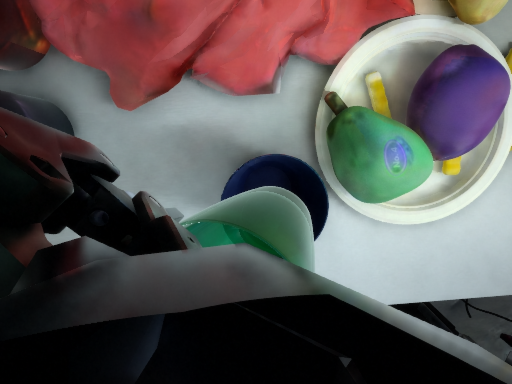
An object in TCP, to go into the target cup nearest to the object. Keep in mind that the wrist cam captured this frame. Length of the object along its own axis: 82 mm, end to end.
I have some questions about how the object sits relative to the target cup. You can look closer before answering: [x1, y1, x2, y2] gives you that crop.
[140, 90, 360, 310]
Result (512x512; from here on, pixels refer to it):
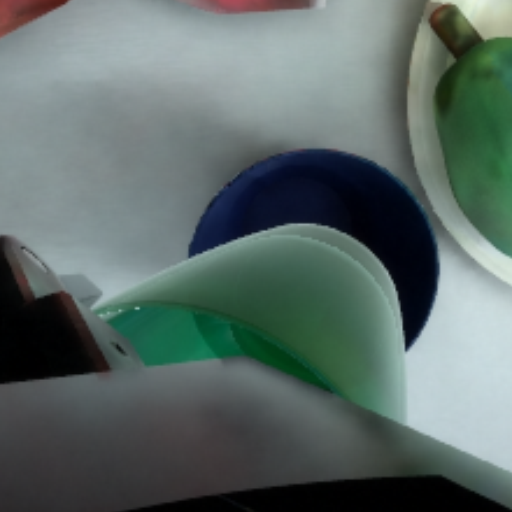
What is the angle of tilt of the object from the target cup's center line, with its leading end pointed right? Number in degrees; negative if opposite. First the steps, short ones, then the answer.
Leading end at (311, 305)
30 mm back along its center line: (280, 358)
If it were straight, that would be at (322, 340)
The difference has a component of 46.0 px left
At about 4.03 px/mm, that's 46.0 / 4.03 = 11.4 mm
Its rear end leans asin(11.4 / 30) = 22° that way, so its leading end points right
So: 22
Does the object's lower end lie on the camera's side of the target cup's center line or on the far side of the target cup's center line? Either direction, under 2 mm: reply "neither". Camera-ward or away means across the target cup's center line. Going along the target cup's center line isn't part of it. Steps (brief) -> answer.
Leading end at (311, 305), target cup at (313, 276)
Gap along the axis ≈ 16.6 mm
Pushed straight in, it lands at (306, 290)
Its miss has a component of 10.5 px away from the camera
Scale that way ≈ 3.14 px/mm
Offset = 10.5 / 3.14 = 3.3 mm
So: Far side
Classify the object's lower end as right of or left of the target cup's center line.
Left
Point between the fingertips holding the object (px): (202, 453)
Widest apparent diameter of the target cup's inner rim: 246 px
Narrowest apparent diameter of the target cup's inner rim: 235 px
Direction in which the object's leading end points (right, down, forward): [0.31, -0.36, 0.88]
